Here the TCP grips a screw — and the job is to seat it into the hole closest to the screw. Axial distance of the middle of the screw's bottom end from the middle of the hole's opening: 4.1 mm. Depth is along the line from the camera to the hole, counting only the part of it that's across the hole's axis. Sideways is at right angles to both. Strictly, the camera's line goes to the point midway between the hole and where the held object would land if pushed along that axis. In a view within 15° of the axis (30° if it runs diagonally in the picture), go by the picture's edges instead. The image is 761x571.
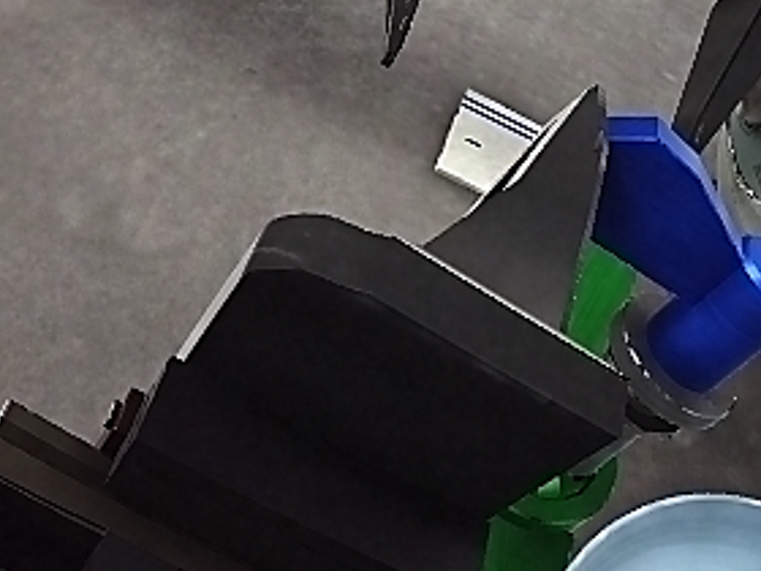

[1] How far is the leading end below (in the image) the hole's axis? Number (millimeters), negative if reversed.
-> +3.1

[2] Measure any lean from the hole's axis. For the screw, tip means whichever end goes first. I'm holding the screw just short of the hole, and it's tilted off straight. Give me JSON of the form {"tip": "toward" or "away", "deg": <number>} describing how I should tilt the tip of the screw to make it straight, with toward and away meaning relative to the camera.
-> {"tip": "away", "deg": 15}

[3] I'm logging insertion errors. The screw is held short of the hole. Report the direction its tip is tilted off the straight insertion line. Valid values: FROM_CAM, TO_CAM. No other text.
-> TO_CAM
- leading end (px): (565, 450)
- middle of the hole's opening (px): (545, 444)
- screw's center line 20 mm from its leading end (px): (639, 388)
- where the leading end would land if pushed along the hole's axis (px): (555, 459)
